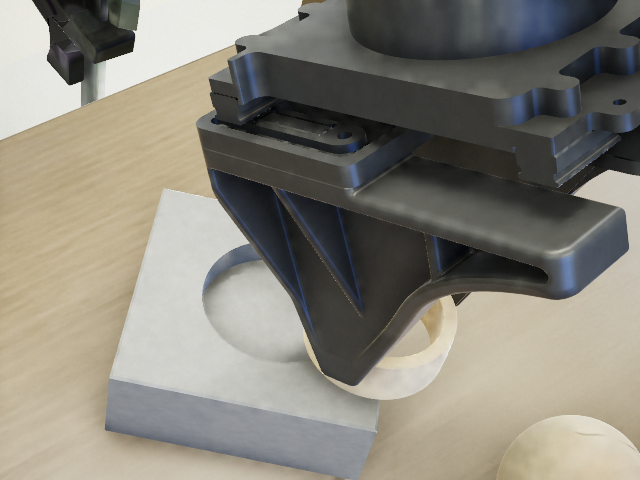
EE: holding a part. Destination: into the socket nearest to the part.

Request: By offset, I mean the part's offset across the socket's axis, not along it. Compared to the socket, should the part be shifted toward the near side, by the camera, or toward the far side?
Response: Toward the far side, 5 mm.
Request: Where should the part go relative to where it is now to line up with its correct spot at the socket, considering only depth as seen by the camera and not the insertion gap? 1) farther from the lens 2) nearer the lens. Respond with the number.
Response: 1
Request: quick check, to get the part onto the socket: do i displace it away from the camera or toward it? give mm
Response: away from the camera, 5 mm
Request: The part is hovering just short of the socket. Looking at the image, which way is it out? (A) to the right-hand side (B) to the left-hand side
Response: A
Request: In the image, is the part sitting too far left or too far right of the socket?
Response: Right
